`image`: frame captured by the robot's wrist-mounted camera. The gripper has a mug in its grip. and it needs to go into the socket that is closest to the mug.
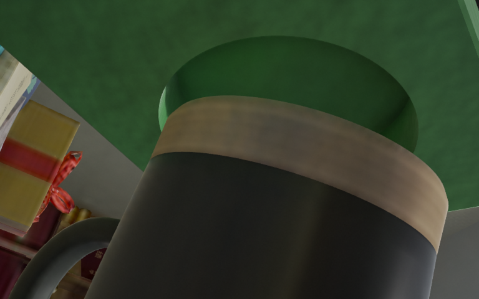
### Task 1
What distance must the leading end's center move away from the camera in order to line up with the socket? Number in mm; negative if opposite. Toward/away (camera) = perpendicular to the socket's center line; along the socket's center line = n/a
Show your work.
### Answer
Leading end at x=301, y=163, socket at x=283, y=137
Gap along the axis ≈ 19.4 mm
Pushed straight in, it lands at x=307, y=112
Its miss has a component of 26.9 px towards the camera
Scale that way ≈ 2.17 px/mm
Offset = 26.9 / 2.17 = 12.4 mm
Final answer: 12.4

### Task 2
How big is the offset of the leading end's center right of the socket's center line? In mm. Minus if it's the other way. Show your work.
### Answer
Leading end at x=301, y=163, socket at x=283, y=137
Gap along the axis ≈ 19.4 mm
Pushed straight in, it lands at x=307, y=112
Its miss has a component of 20.6 px right
Scale that way ≈ 3.26 px/mm
Offset = 20.6 / 3.26 = 6.3 mm
Final answer: 6.3

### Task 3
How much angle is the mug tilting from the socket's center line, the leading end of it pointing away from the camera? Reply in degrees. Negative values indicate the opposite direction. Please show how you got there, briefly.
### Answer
If it were straight, the mug would be seen about 52° from end-on
It's seen about 70° from end-on
Its rear end leans 70 - 52 = 18° away from the camera, so its leading end points towards the camera
Final answer: -18

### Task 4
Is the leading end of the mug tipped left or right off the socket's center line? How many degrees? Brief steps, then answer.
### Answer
Leading end at x=301, y=163
30 mm back along its center line: x=267, y=267
If it were straight, that would be at x=291, y=261
The difference has a component of 22.8 px left
At about 4.04 px/mm, that's 22.8 / 4.04 = 5.6 mm
Its rear end leans asin(5.6 / 30) = 11° that way, so its leading end points right
Final answer: right, 11°
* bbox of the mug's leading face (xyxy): [174, 90, 447, 216]
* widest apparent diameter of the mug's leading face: 284 px
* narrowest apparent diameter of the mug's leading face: 97 px
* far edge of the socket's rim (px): x=276, y=207
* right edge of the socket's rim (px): x=414, y=152
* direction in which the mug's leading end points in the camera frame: [0.33, -0.89, 0.33]
